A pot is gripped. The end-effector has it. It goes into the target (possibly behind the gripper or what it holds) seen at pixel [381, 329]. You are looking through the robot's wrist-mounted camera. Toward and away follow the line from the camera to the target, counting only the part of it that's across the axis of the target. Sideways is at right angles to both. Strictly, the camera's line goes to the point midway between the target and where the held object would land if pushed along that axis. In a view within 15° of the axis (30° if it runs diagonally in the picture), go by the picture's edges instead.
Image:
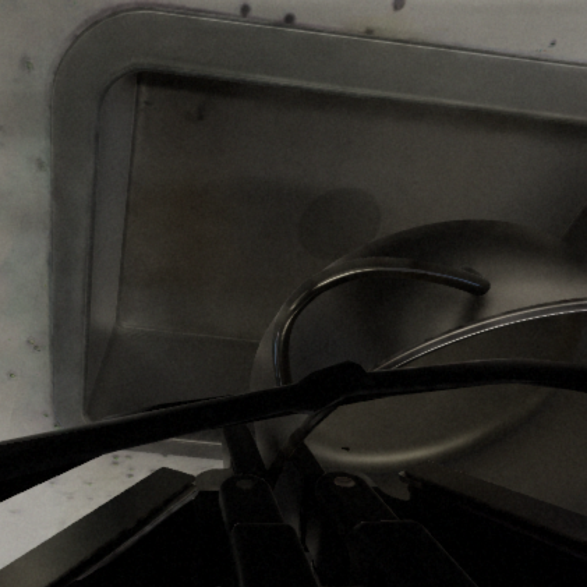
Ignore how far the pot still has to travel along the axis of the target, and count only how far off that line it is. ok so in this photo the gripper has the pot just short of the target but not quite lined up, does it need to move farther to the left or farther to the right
farther to the left
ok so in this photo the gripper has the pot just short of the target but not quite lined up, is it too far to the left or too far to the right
too far to the right
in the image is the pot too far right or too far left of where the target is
too far right
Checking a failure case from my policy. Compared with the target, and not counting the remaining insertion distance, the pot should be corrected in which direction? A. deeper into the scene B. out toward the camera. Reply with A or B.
B
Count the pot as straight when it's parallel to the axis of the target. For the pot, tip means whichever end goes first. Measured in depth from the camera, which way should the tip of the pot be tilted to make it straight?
Toward the camera
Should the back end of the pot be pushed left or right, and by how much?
Left, 4°
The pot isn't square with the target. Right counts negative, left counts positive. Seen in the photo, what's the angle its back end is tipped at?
-4°
